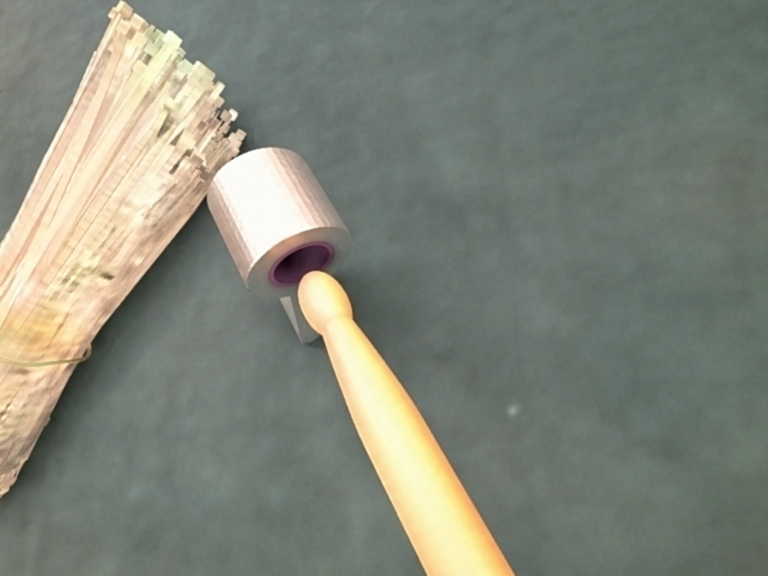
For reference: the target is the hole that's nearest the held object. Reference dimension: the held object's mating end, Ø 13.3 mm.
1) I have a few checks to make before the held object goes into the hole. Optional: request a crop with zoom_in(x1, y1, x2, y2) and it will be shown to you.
zoom_in(240, 230, 420, 410)
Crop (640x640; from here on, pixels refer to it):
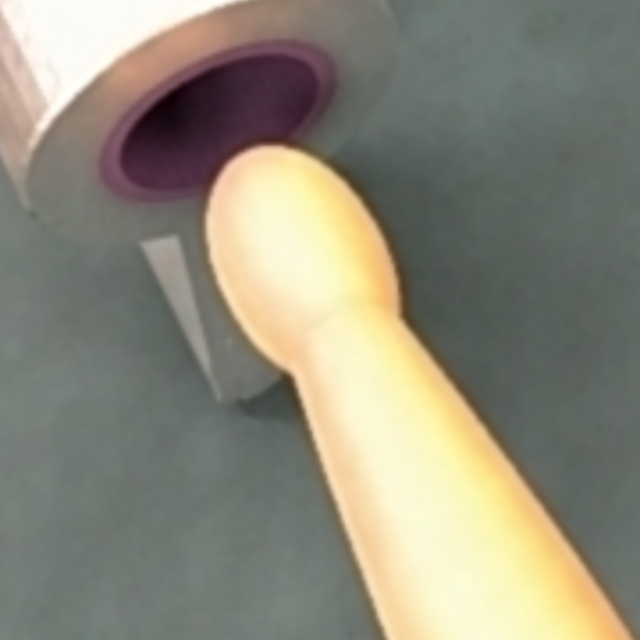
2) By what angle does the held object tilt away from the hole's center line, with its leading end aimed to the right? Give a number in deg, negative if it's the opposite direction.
0
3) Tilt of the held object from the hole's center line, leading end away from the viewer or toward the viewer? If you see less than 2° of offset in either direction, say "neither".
Away
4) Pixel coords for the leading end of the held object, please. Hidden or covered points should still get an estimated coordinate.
(248, 163)
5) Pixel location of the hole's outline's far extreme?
(245, 167)
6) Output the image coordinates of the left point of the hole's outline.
(124, 176)
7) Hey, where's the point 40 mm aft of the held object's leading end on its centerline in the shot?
(464, 564)
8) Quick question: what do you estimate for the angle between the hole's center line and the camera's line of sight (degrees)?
61°
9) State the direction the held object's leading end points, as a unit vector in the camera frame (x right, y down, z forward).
[-0.47, -0.73, 0.50]
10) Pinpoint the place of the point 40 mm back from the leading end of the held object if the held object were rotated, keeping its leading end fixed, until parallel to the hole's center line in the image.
(479, 581)
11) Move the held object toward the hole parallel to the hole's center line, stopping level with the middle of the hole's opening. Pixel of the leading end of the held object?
(227, 123)
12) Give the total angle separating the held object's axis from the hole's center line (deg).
9°
